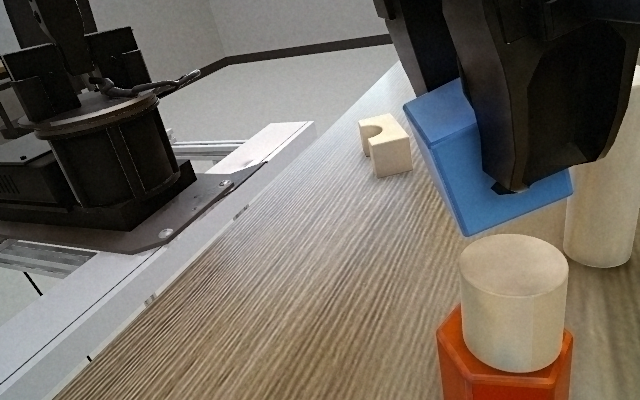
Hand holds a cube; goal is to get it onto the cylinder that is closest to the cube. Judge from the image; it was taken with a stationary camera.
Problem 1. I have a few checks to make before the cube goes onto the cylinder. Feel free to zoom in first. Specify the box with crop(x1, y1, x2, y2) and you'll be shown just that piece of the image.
crop(330, 10, 640, 320)
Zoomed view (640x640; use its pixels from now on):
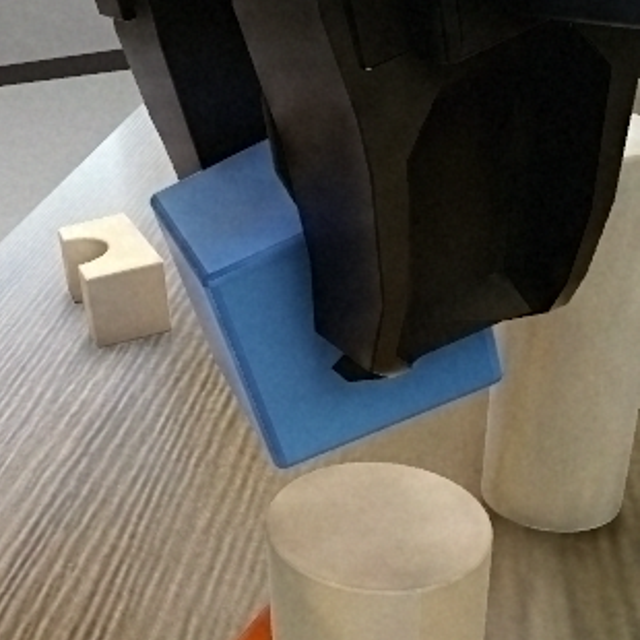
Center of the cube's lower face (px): (343, 370)
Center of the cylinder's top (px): (373, 519)
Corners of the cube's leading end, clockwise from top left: (213, 360), (396, 280), (509, 382), (279, 476)
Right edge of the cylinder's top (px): (493, 523)
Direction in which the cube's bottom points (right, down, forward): [0.44, 0.76, 0.47]
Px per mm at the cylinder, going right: 7.9
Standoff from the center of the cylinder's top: 21.2 mm
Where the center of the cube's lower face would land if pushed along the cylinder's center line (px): (346, 499)

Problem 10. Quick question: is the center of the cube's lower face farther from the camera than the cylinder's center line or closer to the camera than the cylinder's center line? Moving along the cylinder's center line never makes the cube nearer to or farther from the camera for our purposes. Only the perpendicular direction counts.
Farther

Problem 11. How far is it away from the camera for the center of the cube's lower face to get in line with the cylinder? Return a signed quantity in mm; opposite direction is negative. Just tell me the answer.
-4.5

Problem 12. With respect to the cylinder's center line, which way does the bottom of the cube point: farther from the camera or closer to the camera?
Farther

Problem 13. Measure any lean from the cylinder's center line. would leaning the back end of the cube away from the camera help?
yes

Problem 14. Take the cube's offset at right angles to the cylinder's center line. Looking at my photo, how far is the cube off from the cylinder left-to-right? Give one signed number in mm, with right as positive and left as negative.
-3.5 mm

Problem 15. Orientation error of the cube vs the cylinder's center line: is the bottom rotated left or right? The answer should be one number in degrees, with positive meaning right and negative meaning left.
12.5

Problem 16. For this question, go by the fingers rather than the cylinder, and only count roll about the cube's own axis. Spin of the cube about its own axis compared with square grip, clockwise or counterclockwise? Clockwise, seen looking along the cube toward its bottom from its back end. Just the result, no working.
Clockwise
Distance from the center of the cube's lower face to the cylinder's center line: 5.7 mm
